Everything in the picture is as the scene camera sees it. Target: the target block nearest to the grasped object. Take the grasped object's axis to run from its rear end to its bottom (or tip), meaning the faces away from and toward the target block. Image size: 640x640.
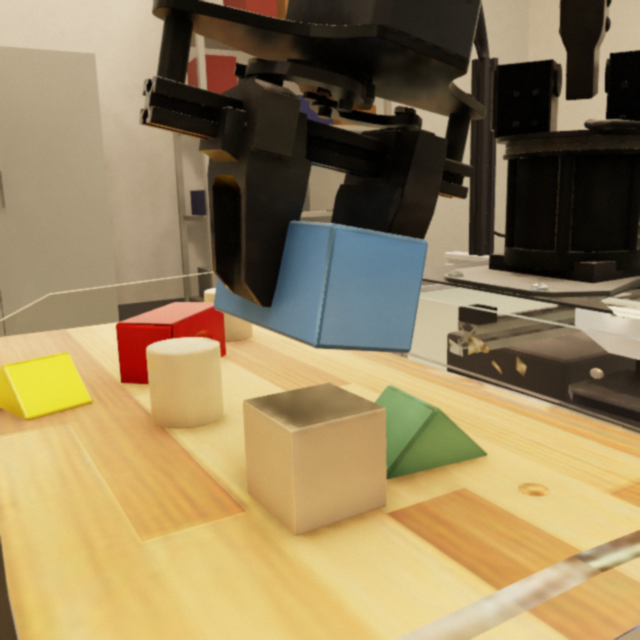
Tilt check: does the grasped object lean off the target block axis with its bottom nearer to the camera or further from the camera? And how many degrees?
5° nearer
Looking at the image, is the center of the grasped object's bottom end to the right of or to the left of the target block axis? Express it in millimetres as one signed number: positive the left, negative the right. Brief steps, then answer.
Bottom at [302, 329], target block at [312, 403]
Gap along the axis ≈ 20.1 mm
Pushed straight on, it lands at [304, 399]
Its miss has a component of 7.5 px to the left
Scale that way ≈ 3.57 px/mm
Offset = 7.5 / 3.57 = 2.1 mm
Answer: 2.1
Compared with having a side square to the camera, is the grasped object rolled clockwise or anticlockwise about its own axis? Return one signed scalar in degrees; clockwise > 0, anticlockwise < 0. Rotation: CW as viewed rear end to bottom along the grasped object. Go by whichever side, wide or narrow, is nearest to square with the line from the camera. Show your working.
Across its bottom, its midline runs from [255, 326] to [344, 332]
Square to the camera, that would run from [250, 322] to [353, 337]
So it's rolled about 31° anticlockwise
Answer: -31
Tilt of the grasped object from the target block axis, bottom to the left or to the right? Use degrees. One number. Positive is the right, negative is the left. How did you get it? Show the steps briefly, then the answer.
Bottom at [302, 329]
20 mm back along its center line: [312, 257]
If it were straight, that would be at [299, 257]
The difference has a component of 12.9 px to the right
At about 3.67 px/mm, that's 12.9 / 3.67 = 3.5 mm
Its rear end leans asin(3.5 / 20) = 10° that way, so its bottom points to the left
Answer: -10
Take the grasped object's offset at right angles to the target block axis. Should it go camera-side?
Yes.
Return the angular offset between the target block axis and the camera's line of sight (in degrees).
72
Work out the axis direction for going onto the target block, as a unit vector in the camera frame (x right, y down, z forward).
[0.03, 0.98, 0.19]
